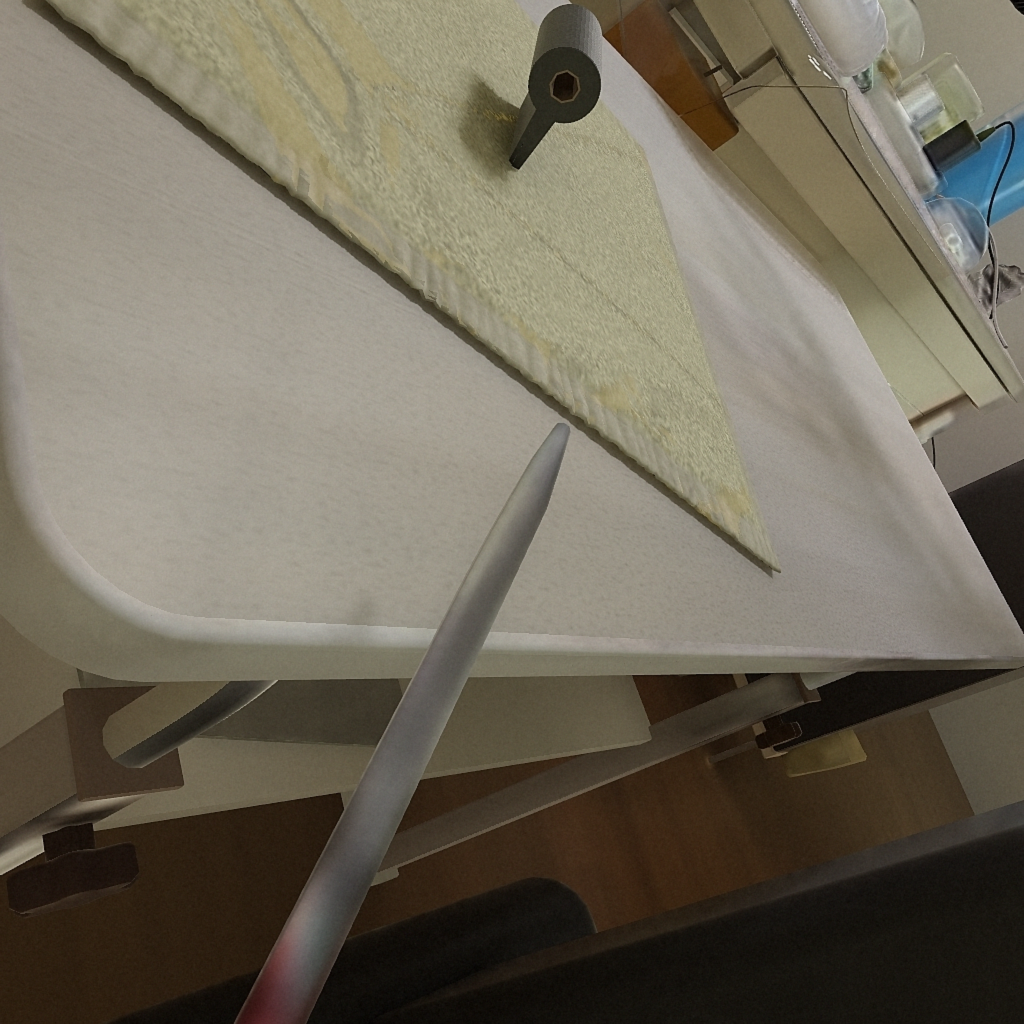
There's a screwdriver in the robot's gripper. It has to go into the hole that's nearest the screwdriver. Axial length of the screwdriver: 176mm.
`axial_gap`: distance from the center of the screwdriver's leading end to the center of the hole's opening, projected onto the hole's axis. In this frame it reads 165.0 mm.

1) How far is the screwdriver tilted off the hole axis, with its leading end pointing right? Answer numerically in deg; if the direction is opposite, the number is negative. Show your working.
Leading end at (563, 427)
50 mm back along its center line: (439, 669)
If it were straight, that would be at (548, 670)
The difference has a component of 109.4 px left
At about 8.08 px/mm, that's 109.4 / 8.08 = 13.5 mm
Its rear end leans asin(13.5 / 50) = 16° that way, so its leading end points right
=> 16
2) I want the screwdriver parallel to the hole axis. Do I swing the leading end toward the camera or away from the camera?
Away
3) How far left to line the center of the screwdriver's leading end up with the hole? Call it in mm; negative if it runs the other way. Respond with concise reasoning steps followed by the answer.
Leading end at (563, 427), hole at (564, 86)
Gap along the axis ≈ 165.0 mm
Pushed straight in, it lands at (584, 95)
Its miss has a component of 20.6 px right
Scale that way ≈ 3.43 px/mm
Offset = 20.6 / 3.43 = 6.0 mm
=> 6.0
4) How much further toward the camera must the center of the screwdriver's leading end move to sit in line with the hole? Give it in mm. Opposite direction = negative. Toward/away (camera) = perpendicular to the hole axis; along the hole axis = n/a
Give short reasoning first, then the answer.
Leading end at (563, 427), hole at (564, 86)
Gap along the axis ≈ 165.0 mm
Pushed straight in, it lands at (584, 95)
Its miss has a component of 7.7 px away from the camera
Scale that way ≈ 3.59 px/mm
Offset = 7.7 / 3.59 = 2.1 mm
=> 2.1
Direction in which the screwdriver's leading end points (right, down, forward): [0.35, -0.67, 0.66]
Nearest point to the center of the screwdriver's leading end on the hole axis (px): (527, 413)
